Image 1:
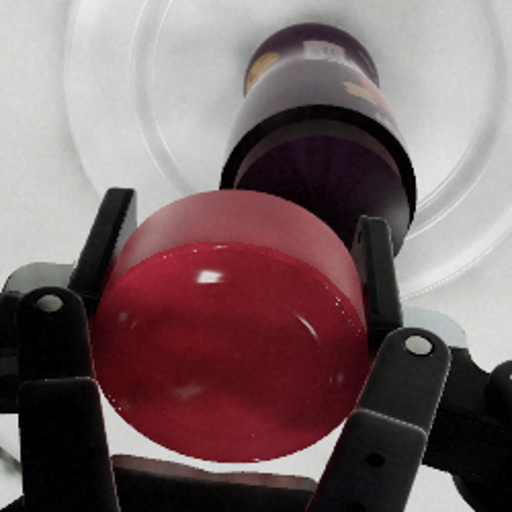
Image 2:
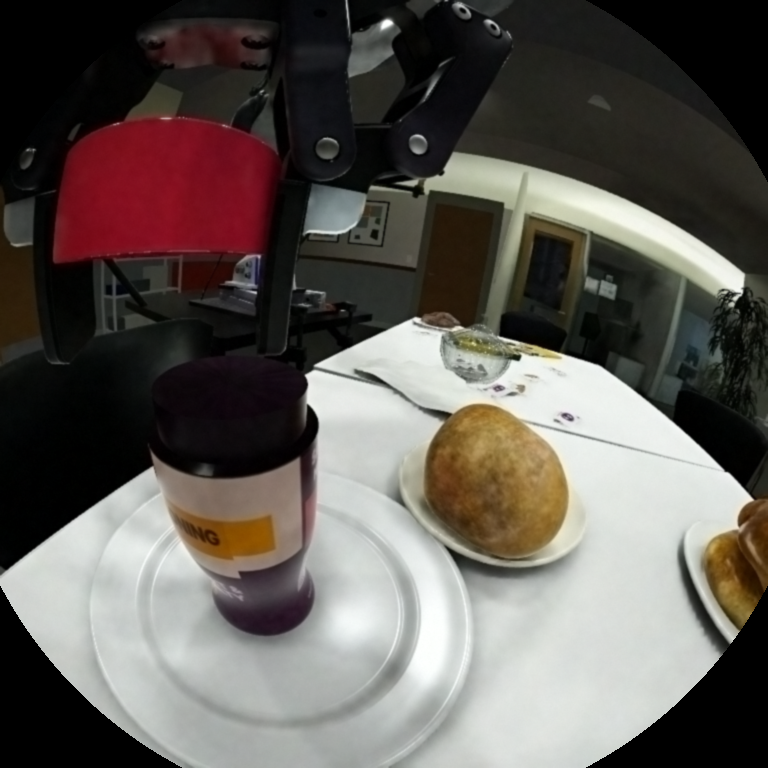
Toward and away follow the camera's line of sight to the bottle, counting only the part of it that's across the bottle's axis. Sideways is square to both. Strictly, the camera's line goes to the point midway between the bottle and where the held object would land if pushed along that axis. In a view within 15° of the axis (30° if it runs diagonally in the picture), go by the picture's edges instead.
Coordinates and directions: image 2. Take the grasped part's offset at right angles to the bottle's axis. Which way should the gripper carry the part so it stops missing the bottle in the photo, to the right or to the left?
It should carry it to the right.
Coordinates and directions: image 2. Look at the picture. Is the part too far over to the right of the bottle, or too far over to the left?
left
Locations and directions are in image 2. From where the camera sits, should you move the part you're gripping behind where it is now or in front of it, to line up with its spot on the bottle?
Behind
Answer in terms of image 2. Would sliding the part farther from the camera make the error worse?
No
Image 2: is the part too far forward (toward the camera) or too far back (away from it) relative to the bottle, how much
too far forward, 1.9 mm
